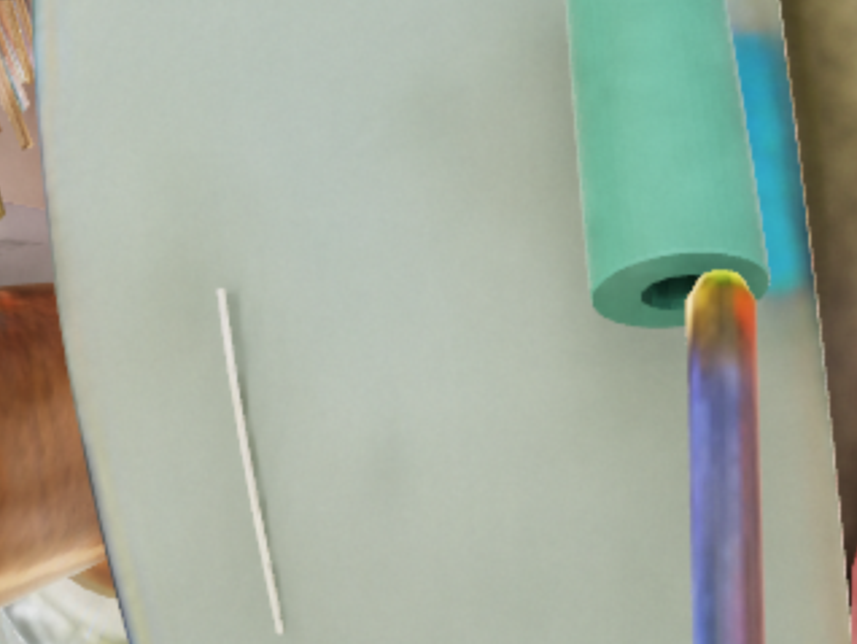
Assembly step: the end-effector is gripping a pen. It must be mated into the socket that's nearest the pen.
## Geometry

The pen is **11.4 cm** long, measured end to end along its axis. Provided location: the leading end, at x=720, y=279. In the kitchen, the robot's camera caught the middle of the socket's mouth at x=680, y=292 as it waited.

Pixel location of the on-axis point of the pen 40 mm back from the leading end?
x=727, y=604
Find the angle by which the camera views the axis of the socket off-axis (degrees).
65°
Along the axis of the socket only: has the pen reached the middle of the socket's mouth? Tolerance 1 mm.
Yes
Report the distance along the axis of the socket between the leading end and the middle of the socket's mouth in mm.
0.9 mm
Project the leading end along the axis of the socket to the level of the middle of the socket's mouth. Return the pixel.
x=719, y=272
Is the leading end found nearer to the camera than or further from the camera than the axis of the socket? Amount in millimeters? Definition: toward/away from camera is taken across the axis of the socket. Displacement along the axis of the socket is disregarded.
Nearer, 4.5 mm
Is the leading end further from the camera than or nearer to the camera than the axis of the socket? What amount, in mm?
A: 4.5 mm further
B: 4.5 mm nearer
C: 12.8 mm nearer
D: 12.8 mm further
B
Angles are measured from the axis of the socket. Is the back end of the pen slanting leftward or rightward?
It slants leftward.
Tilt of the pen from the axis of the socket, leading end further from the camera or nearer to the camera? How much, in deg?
Nearer, 1°
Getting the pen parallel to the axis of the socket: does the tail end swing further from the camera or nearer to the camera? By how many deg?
Nearer, 1°
